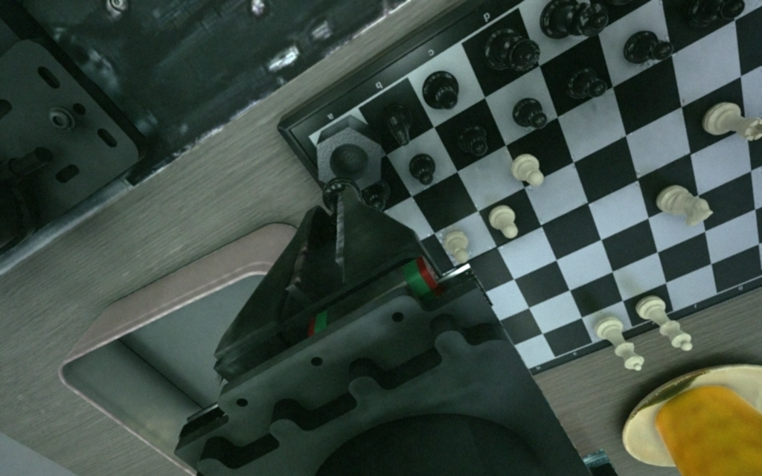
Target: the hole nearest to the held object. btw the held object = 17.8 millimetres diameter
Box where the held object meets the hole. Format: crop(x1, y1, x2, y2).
crop(290, 90, 410, 210)
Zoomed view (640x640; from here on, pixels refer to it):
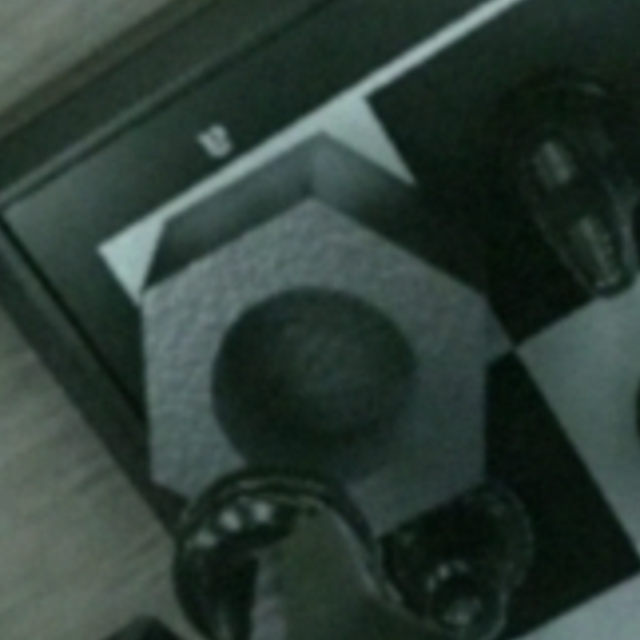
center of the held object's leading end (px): (276, 546)
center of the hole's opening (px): (316, 390)
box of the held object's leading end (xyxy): [174, 458, 377, 629]
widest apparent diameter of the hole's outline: 213 px
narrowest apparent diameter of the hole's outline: 200 px
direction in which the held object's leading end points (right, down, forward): [-0.08, -0.63, 0.77]
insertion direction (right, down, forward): [-0.03, -0.51, 0.86]
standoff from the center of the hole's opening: 34.4 mm
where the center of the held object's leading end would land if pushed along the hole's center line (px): (295, 405)
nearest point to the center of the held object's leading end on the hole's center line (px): (301, 530)

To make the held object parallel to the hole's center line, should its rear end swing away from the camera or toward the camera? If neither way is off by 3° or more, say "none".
toward

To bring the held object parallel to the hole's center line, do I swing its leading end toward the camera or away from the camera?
away

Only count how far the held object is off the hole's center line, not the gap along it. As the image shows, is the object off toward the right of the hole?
No

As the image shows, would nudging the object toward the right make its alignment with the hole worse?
No

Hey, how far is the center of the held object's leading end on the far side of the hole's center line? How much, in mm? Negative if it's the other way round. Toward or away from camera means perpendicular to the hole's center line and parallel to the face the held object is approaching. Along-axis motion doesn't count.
1.8

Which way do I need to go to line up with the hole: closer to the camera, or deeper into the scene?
Closer to the camera.
